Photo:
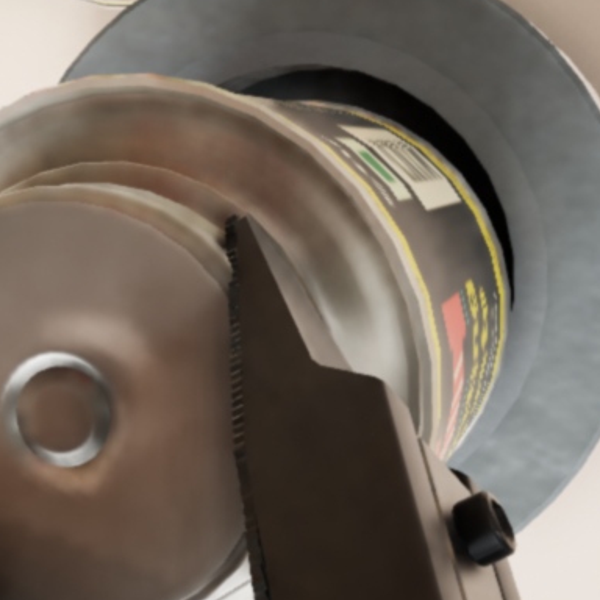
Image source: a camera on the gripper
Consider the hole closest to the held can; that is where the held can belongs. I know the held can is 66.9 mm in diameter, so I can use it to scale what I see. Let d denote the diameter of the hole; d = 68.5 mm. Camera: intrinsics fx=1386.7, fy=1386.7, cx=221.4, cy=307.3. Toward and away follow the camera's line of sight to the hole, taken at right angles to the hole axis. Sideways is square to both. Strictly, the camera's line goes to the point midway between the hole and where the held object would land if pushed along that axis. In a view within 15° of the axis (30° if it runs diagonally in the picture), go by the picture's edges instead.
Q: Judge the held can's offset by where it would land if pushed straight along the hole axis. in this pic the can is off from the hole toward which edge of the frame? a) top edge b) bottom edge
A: b
